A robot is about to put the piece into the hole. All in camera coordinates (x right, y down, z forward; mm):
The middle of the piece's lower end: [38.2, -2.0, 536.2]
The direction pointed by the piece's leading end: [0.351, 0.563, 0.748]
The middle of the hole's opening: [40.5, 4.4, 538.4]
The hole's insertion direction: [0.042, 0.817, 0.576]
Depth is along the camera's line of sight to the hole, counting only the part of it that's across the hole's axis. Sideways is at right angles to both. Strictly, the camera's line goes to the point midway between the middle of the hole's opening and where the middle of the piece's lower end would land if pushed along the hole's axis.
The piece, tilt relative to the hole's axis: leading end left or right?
right

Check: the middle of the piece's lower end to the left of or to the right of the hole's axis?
left

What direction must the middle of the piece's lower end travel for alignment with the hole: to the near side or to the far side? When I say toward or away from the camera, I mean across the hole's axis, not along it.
near side

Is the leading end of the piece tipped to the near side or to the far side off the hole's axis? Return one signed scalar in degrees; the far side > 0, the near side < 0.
+19
